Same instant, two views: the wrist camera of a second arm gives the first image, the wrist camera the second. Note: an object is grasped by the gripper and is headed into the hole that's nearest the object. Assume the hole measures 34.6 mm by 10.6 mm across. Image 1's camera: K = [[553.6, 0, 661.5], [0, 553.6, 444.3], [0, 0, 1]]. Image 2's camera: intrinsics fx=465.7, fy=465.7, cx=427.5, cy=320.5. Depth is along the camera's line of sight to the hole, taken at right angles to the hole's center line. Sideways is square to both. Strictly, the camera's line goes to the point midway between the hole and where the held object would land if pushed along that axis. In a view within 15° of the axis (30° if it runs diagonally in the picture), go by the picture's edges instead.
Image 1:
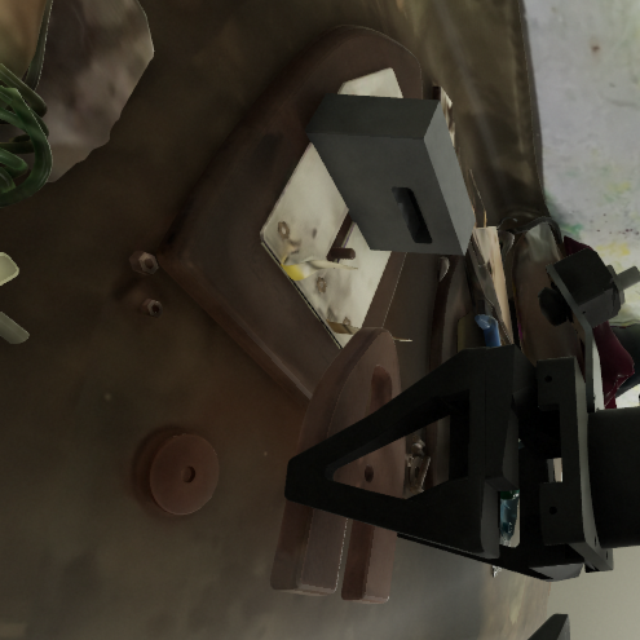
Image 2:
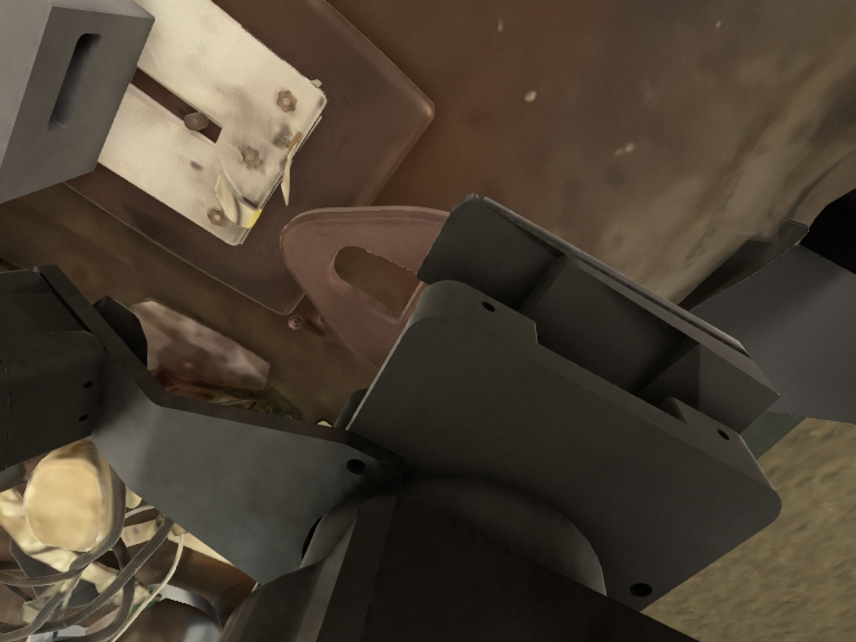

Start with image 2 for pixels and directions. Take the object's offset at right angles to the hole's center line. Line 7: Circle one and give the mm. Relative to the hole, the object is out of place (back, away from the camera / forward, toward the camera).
Forward, toward the camera, 4.5 mm
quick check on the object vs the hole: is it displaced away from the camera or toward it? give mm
toward the camera, 4.5 mm
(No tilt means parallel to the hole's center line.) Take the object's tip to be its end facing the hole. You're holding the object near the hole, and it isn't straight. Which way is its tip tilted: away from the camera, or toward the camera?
away
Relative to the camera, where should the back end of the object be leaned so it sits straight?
Away from the camera
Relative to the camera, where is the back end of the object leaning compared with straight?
Toward the camera
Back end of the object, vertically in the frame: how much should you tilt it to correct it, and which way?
7°, down
